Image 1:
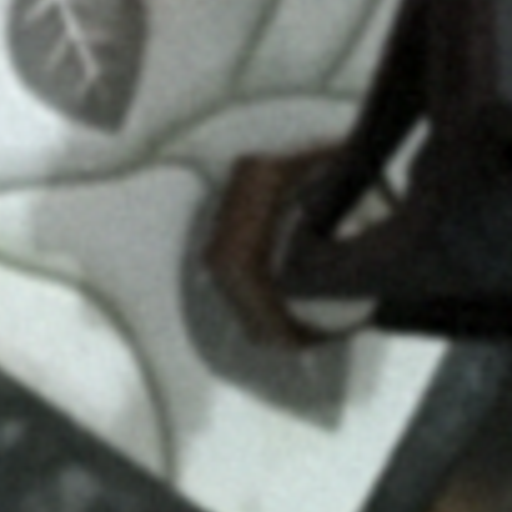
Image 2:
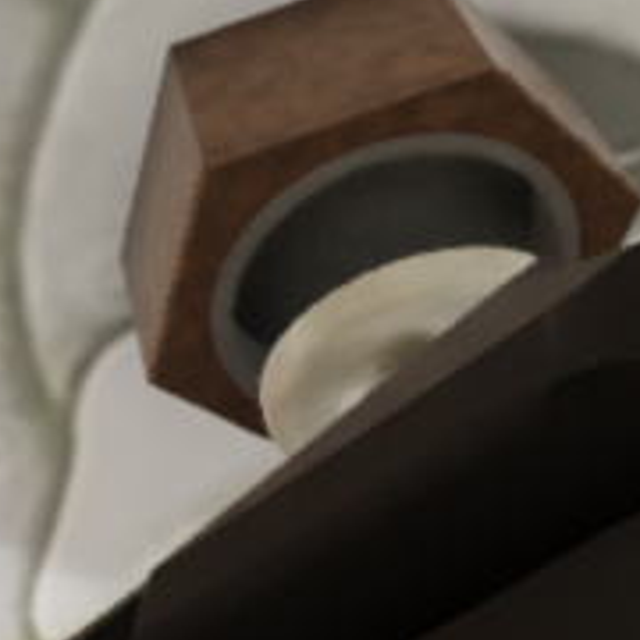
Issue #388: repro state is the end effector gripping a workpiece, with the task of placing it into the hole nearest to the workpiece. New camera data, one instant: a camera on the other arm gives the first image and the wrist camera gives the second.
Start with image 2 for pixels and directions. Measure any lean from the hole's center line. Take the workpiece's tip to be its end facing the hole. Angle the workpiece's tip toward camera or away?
away
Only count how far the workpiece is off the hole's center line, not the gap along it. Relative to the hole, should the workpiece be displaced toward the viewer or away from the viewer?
Toward the viewer
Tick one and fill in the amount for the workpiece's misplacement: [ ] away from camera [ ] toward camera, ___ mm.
Away from camera, 3 mm
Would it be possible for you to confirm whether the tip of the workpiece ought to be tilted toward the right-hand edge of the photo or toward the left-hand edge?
It ought to be tilted toward the left-hand edge.
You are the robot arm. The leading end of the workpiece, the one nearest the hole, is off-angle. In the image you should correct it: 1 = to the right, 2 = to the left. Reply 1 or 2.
2
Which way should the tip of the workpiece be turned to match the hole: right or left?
Left
